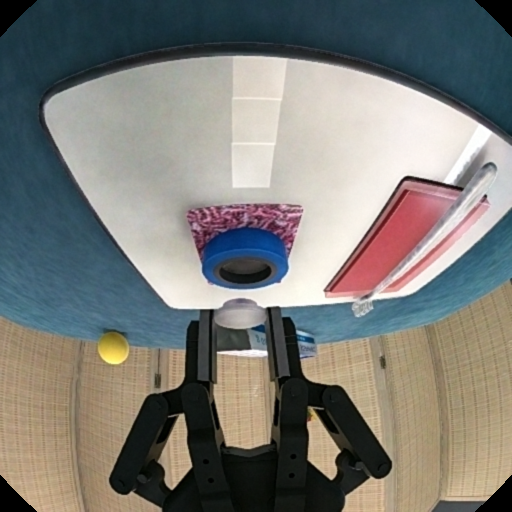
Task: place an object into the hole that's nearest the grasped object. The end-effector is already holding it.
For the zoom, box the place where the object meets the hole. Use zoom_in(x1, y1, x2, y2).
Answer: zoom_in(180, 210, 290, 320)
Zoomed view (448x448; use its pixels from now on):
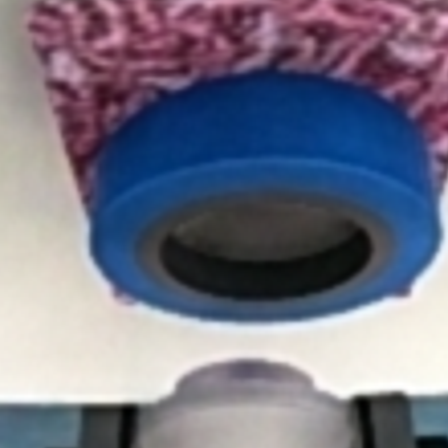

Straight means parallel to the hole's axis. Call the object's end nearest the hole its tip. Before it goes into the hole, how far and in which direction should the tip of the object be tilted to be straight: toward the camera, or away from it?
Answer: 6° toward the camera

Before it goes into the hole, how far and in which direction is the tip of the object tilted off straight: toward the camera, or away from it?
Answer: 6° away from the camera

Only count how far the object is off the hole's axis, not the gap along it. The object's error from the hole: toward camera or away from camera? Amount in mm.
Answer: Away from camera, 3 mm.

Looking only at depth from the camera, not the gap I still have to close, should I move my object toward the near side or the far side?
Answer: Toward the near side.

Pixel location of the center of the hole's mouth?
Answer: (266, 256)

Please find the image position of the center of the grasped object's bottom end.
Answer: (244, 390)

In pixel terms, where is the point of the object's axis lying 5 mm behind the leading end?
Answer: (245, 424)

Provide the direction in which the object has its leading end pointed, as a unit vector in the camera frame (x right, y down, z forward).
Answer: [-0.07, -0.80, 0.60]

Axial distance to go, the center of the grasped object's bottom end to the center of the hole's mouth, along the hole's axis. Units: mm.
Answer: 19 mm

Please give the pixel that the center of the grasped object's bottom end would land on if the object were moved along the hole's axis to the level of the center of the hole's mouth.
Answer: (241, 267)
